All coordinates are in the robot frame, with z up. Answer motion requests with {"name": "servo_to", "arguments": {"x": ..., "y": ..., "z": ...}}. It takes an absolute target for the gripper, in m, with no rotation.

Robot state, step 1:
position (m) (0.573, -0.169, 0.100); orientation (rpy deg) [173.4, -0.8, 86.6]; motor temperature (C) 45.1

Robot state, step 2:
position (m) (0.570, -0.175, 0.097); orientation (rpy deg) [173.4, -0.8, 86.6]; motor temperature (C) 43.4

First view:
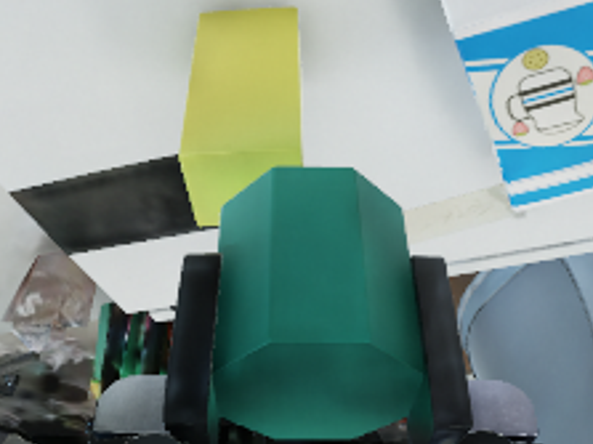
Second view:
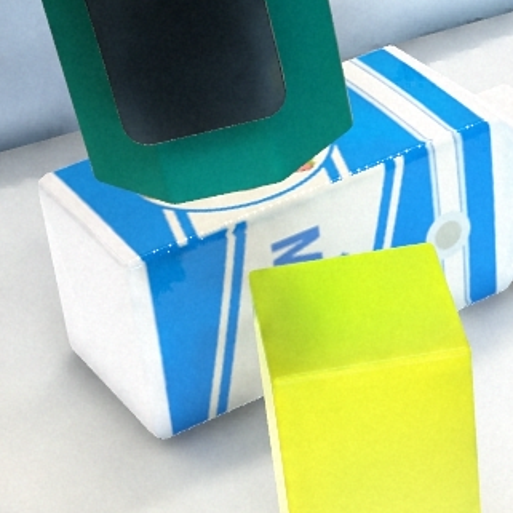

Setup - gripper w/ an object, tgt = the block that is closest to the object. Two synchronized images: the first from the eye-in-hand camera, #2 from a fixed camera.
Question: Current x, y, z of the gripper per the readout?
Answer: (0.570, -0.175, 0.097)

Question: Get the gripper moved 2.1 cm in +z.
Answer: {"name": "servo_to", "arguments": {"x": 0.570, "y": -0.175, "z": 0.118}}

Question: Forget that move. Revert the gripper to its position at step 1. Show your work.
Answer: Now at (0.570, -0.175, 0.097)
Move by (0.003, 0.006, 0.003)
x: 0.570 + 0.003 = 0.573
y: -0.175 + 0.006 = -0.169
z: 0.097 + 0.003 = 0.100
Answer: {"name": "servo_to", "arguments": {"x": 0.573, "y": -0.169, "z": 0.100}}
